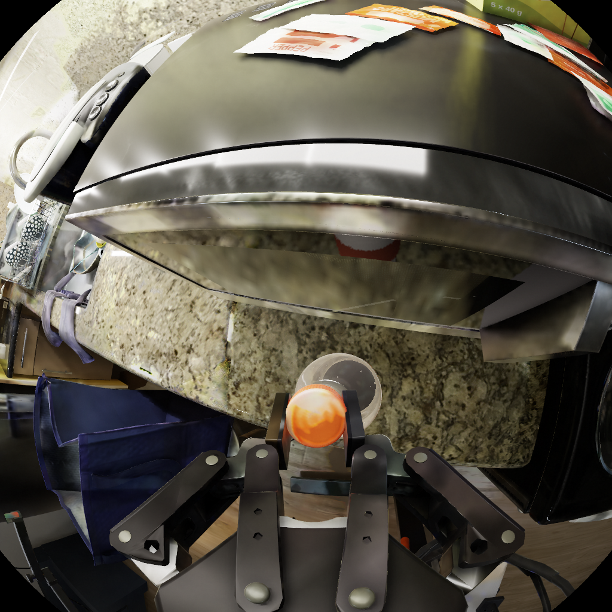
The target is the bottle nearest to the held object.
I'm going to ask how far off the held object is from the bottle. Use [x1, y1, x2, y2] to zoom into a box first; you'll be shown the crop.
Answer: [270, 330, 400, 460]
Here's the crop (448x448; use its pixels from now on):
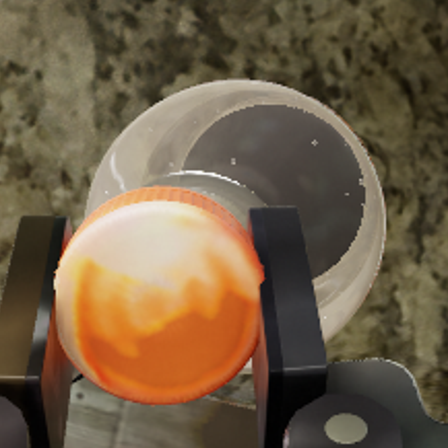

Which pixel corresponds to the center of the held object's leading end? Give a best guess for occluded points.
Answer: x=161, y=282

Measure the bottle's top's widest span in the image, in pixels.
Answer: 184

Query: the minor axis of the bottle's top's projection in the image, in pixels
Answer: 177

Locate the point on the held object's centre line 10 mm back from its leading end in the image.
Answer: x=160, y=296

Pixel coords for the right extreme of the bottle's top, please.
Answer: x=286, y=262

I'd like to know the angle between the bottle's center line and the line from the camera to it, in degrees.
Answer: 13

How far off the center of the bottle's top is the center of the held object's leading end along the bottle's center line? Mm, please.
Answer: Hard to tell from nearly end-on: probably 25 to 43 mm. A look from the side would settle it.

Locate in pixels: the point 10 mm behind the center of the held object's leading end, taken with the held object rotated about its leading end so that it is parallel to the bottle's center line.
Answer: x=146, y=294

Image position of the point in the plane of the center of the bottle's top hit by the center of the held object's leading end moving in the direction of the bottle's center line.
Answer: x=193, y=257

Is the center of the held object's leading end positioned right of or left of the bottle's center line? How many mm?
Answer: 0 mm

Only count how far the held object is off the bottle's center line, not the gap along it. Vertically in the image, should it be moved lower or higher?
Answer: Lower

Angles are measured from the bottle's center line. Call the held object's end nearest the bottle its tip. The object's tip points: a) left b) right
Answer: a

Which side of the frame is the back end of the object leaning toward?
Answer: Right
